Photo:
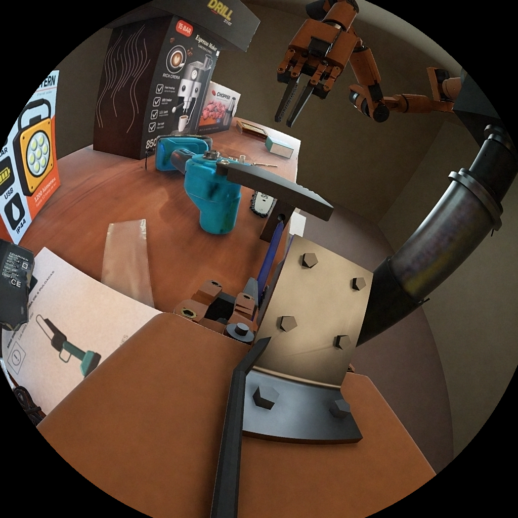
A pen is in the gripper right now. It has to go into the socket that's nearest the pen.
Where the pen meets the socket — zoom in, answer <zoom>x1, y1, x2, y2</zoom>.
<zoom>240, 180, 340, 280</zoom>
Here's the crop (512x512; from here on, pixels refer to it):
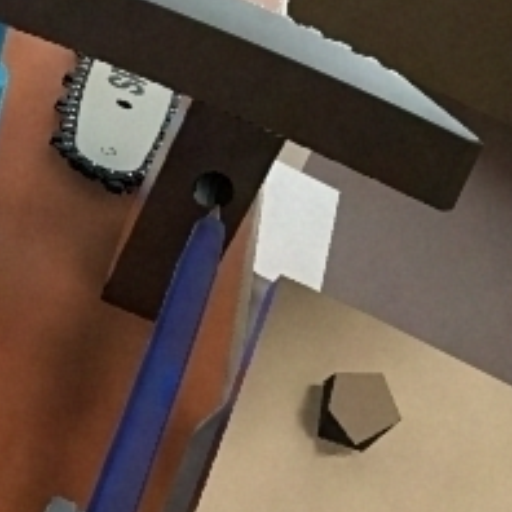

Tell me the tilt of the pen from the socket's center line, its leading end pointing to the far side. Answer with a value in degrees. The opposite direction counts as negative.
-12

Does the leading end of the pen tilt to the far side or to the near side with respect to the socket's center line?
near side

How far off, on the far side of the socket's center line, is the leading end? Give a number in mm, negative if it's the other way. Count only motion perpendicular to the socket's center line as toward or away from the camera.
0.0

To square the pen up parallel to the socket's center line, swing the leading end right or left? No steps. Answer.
left
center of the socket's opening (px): (213, 190)
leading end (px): (217, 206)
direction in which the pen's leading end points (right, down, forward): [0.27, -0.78, 0.57]
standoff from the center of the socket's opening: 7.6 mm
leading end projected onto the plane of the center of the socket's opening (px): (220, 191)
